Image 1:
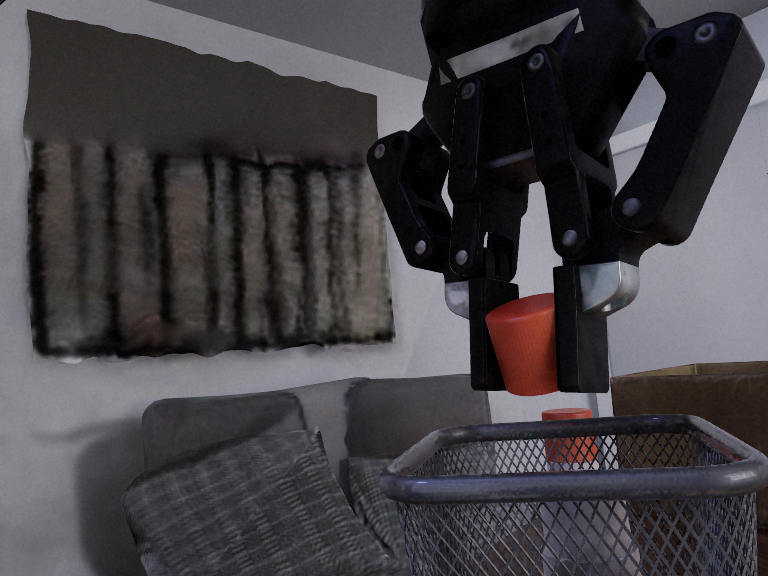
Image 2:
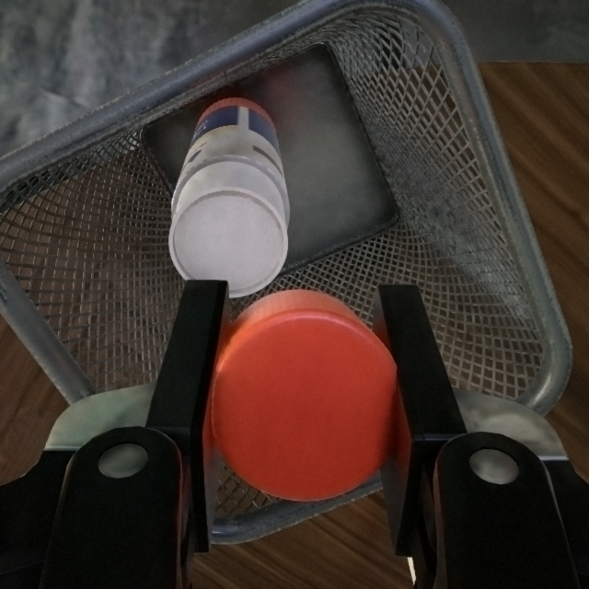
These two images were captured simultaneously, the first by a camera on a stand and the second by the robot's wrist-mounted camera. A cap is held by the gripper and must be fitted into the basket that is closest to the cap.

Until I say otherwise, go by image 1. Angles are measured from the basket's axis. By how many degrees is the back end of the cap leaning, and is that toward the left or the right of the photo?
9°, toward the left.

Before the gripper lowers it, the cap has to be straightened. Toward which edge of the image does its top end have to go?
Right

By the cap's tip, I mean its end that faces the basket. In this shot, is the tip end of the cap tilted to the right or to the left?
It's tilted to the right.

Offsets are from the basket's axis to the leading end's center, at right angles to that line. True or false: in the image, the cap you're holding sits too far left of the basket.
True

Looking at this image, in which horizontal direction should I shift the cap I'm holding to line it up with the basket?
To the right.

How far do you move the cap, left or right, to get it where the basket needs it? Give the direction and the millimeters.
1 mm right

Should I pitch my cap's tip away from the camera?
No.

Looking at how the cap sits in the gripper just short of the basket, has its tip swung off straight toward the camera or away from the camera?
Its tip has swung 17° away from the camera.

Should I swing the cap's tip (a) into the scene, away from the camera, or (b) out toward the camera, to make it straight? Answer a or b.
b
